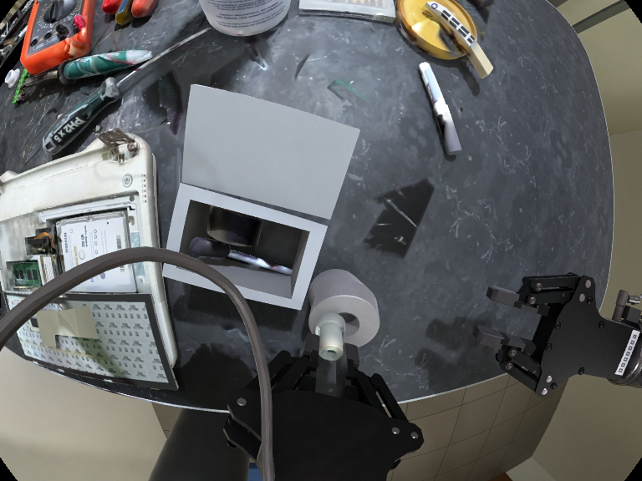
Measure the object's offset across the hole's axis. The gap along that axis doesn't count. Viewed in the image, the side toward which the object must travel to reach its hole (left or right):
Right
